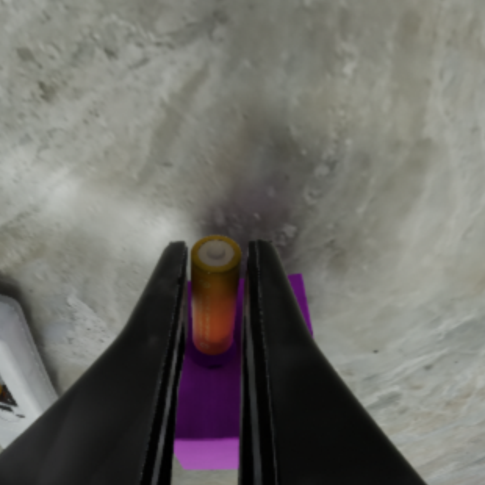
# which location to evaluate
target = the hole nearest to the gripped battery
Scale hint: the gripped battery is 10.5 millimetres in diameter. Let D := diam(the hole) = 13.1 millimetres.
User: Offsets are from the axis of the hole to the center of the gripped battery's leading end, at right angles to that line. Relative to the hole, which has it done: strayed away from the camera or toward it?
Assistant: away
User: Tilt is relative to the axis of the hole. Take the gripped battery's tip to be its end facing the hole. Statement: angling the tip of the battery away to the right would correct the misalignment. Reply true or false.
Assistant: true
